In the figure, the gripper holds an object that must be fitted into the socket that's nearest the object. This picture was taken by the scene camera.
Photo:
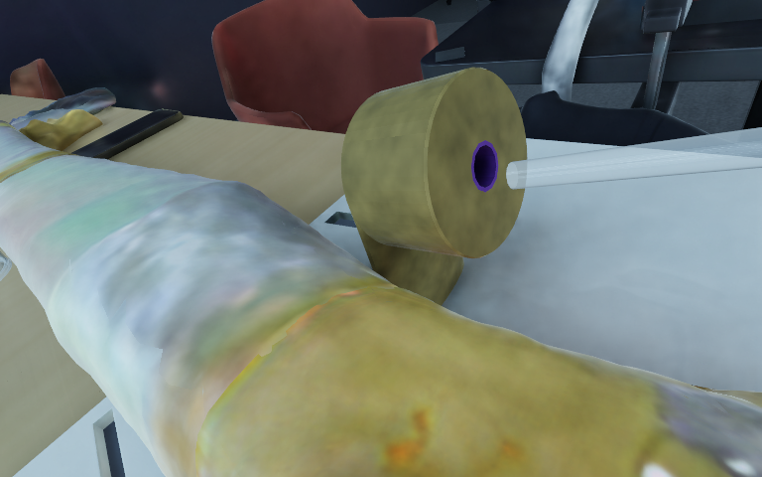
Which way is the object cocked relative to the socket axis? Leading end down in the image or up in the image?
down

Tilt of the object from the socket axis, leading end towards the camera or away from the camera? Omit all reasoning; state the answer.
towards

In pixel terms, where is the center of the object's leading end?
(512, 175)

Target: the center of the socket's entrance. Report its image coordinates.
(485, 166)

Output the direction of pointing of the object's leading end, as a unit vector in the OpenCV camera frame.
[-0.72, -0.01, 0.69]

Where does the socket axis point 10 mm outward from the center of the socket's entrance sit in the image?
(527, 164)

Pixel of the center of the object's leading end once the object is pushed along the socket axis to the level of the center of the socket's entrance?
(487, 176)

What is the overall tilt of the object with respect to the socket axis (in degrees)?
6°
